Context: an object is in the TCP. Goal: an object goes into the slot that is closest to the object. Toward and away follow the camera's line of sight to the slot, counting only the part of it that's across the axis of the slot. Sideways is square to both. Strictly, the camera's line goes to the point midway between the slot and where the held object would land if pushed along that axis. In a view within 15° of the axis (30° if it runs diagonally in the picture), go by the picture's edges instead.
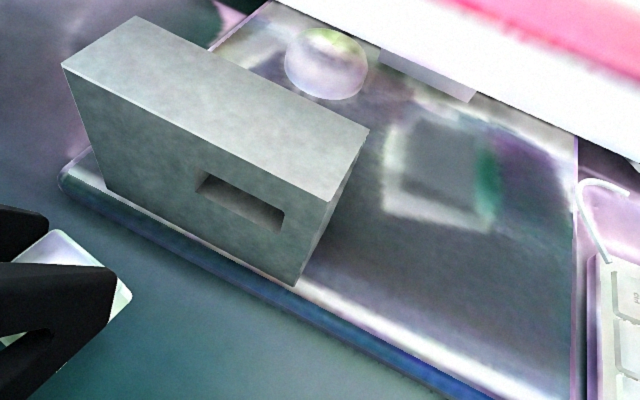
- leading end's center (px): (95, 260)
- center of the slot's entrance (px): (237, 201)
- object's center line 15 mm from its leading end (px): (40, 308)
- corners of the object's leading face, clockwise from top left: (55, 224), (123, 282), (135, 295), (71, 241)
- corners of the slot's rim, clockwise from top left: (192, 164), (285, 212), (279, 235), (194, 191)
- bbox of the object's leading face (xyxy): [55, 224, 135, 295]
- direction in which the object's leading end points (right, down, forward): [0.58, -0.66, 0.49]
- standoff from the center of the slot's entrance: 31.5 mm
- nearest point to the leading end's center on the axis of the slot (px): (167, 295)
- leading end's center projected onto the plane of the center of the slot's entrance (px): (175, 175)

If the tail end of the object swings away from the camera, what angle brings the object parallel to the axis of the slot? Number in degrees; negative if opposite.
-9

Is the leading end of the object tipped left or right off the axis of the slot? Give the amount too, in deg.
8° right

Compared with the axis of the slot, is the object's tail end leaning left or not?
yes

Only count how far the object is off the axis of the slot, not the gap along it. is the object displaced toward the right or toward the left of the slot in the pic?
toward the left

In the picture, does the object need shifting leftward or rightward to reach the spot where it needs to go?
It needs shifting rightward.

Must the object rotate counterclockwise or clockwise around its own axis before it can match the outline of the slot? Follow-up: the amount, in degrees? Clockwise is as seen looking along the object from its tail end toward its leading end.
6° clockwise

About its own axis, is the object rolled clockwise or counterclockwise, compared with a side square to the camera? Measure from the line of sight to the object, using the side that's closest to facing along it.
counterclockwise
